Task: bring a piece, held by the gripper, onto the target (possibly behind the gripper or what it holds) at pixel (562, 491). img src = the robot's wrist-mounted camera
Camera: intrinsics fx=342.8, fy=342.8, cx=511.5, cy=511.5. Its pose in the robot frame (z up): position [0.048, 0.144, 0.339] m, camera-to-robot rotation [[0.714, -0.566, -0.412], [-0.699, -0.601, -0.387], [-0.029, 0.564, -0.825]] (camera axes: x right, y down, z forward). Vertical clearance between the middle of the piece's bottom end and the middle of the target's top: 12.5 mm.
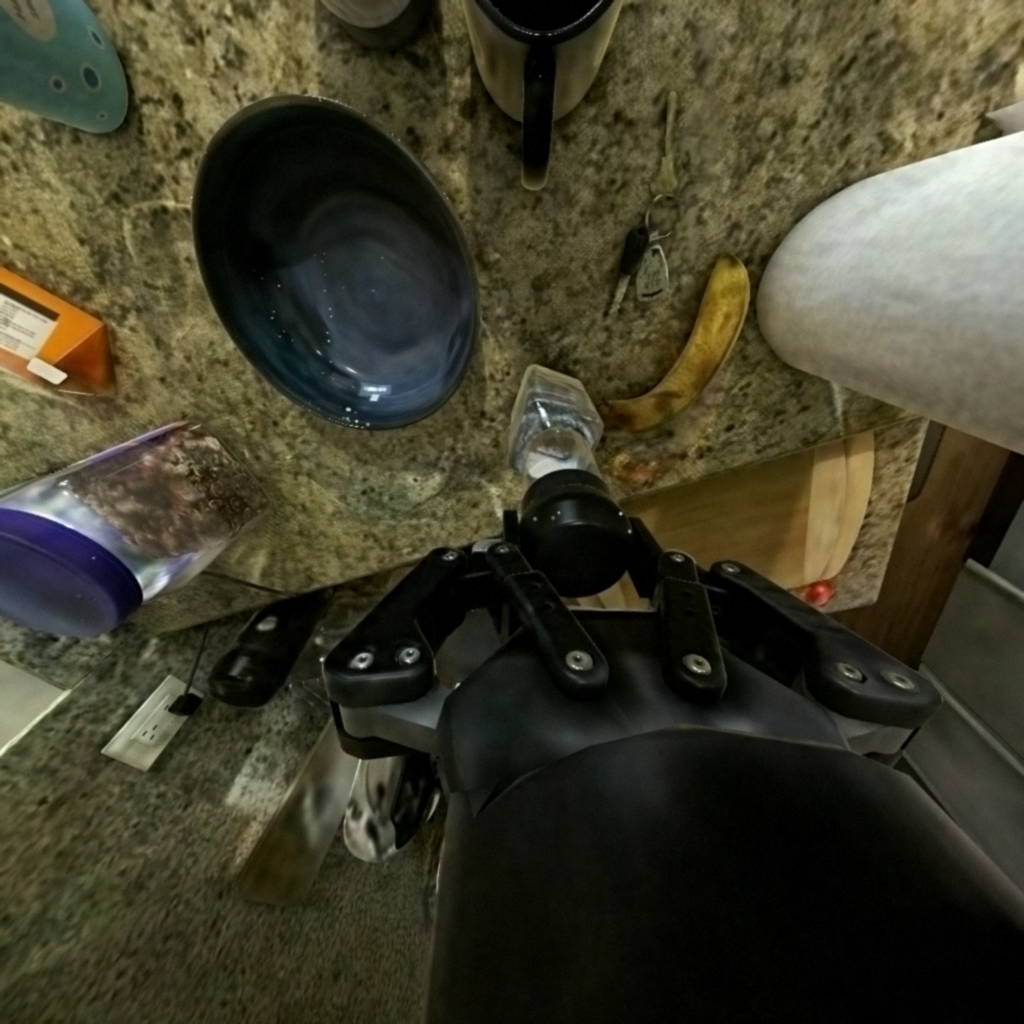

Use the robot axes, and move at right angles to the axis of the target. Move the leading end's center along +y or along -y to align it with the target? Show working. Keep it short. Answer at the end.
Move right ≈ -0.5 mm, along [0.86, -0.51, 0.00]
Move farther from the camera ≈ -3.0 mm, along [-0.51, -0.86, 0.00]
y: -0.5 × -0.51 + -3.0 × -0.86 = 2.8 mm
Answer: +y
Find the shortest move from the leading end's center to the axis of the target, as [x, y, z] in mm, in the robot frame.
[1.1, 2.8, 0.0]
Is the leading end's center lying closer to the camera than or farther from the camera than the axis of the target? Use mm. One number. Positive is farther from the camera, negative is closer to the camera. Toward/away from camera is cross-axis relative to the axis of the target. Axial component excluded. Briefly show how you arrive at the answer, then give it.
Leading end at (566, 508), target at (562, 491)
Gap along the axis ≈ 12.5 mm
Pushed straight on, it lands at (564, 496)
Its miss has a component of 4.6 px farther from the camera
Scale that way ≈ 1.54 px/mm
Offset = 4.6 / 1.54 = 3.0 mm
Answer: +3.0
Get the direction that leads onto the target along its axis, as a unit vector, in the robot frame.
[0.00, 0.00, -1.00]
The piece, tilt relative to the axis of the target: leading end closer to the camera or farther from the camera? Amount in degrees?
closer, 1°
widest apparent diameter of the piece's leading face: 92 px
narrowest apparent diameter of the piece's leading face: 74 px
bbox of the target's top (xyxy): [524, 457, 601, 523]
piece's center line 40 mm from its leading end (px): (576, 561)
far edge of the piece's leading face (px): (572, 542)
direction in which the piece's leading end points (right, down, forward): [0.02, -0.58, 0.82]
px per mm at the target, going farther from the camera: 1.5
